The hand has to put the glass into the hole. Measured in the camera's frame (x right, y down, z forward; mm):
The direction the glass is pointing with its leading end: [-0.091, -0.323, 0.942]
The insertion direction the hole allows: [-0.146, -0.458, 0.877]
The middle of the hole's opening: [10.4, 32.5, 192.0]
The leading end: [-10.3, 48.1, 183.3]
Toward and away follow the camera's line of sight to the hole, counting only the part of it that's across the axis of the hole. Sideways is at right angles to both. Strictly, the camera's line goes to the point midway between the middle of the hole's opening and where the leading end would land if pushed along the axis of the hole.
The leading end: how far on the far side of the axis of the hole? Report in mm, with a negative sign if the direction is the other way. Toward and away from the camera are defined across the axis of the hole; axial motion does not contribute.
+6
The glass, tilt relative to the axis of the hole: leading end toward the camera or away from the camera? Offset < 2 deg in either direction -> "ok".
away
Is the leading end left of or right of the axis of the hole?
left
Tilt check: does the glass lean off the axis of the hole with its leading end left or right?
right
